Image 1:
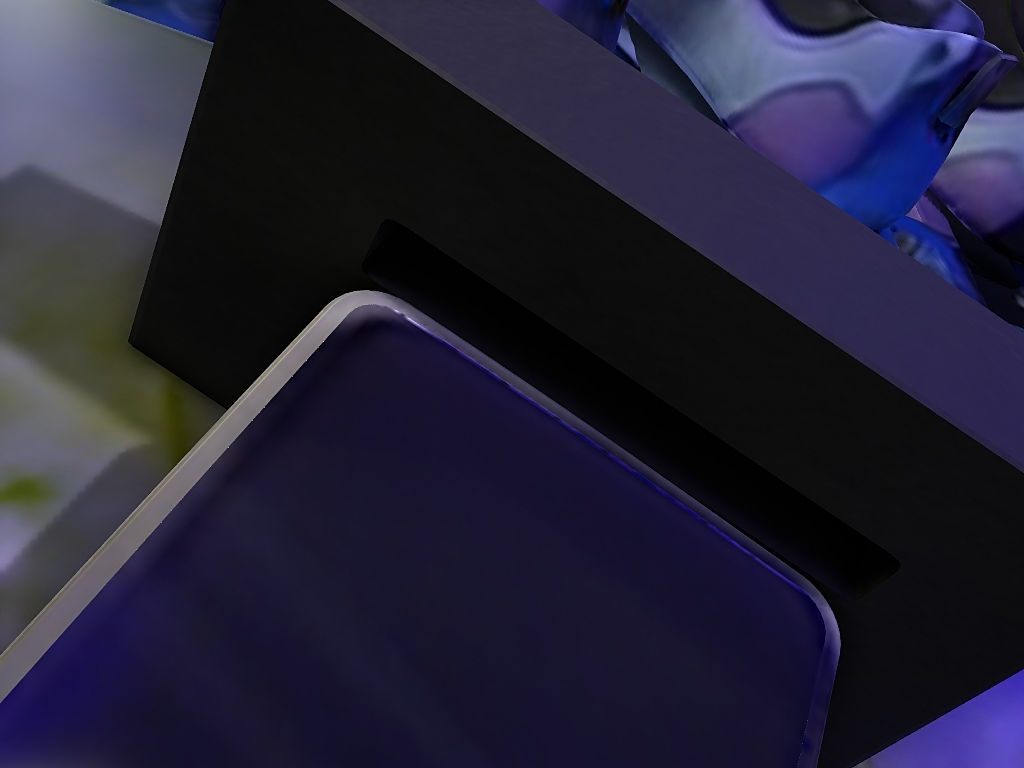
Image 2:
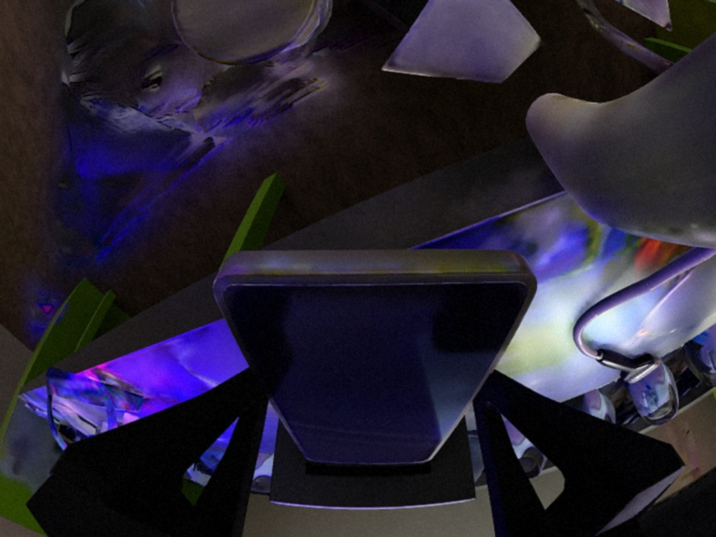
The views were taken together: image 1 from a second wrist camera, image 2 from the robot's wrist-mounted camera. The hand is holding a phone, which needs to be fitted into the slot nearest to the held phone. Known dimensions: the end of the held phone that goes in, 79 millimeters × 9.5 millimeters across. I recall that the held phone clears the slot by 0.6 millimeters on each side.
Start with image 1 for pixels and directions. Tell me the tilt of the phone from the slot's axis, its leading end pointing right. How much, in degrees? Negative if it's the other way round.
0.3
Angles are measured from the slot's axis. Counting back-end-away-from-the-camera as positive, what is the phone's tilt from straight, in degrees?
2.9 degrees
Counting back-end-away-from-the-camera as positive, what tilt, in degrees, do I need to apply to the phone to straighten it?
-2.9 degrees
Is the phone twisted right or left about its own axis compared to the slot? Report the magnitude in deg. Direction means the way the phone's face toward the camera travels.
Right, 1.1°
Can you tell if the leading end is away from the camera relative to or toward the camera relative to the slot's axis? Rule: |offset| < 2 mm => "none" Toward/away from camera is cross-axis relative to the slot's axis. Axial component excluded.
Away
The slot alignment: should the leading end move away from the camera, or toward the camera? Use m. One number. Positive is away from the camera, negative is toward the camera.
-0.007
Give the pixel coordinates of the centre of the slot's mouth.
(626, 414)
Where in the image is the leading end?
(594, 454)
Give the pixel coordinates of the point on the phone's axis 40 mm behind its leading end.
(472, 692)
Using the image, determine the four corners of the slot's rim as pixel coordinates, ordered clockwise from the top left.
(386, 212), (906, 564), (853, 604), (358, 270)
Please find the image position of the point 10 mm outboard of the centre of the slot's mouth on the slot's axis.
(603, 461)
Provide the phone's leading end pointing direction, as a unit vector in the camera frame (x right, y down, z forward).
[0.38, -0.60, 0.71]
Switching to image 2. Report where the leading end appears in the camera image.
(368, 457)
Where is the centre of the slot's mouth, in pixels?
(368, 468)
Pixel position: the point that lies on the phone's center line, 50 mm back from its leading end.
(369, 433)
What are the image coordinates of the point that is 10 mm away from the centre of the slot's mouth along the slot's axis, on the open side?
(368, 466)
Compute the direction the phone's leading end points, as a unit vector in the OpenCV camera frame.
[0.01, 0.76, 0.65]
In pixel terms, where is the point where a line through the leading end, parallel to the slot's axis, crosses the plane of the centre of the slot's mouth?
(368, 457)
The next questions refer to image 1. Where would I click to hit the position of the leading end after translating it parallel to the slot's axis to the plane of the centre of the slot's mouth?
(598, 446)
